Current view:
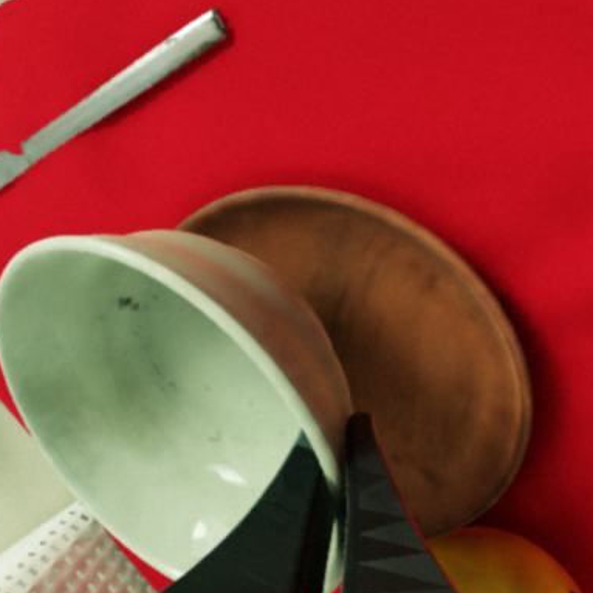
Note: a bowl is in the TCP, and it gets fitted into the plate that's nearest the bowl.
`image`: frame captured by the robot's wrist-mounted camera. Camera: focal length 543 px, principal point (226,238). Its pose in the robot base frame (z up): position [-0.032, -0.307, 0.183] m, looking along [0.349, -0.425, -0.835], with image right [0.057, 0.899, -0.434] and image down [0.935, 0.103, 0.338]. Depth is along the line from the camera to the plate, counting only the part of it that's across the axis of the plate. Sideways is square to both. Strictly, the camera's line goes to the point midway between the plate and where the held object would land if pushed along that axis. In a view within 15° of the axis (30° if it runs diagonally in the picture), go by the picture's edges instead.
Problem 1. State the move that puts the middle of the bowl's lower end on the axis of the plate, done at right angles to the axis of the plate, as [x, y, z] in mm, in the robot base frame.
[19.0, 22.3, 0.0]
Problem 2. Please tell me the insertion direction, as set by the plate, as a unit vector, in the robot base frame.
[0.00, 0.00, -1.00]
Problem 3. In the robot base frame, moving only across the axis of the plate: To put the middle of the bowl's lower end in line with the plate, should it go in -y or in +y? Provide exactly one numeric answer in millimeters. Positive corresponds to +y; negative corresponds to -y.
22.3
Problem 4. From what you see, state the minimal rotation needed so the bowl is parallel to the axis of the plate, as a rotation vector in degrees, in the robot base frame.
[-8, -5, 0]
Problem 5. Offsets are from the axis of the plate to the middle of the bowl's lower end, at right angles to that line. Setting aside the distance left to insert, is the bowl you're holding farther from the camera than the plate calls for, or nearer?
Nearer
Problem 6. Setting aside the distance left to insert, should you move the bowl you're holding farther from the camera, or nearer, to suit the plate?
Farther
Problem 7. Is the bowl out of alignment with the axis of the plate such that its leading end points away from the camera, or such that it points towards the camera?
towards
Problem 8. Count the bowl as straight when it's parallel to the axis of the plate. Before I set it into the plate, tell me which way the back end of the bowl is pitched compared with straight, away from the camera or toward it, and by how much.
Away from the camera by 9°
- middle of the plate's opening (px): (302,383)
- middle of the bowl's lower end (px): (230,346)
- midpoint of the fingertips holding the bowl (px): (341,451)
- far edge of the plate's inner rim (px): (224,484)
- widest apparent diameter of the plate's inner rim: 406 px
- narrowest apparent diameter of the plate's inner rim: 311 px
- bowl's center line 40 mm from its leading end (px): (159,419)
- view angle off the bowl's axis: 50 degrees
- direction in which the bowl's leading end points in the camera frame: [0.54, -0.41, 0.73]
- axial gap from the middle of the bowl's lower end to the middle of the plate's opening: 13.4 mm
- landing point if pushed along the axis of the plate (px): (245,328)
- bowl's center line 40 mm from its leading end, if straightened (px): (172,414)
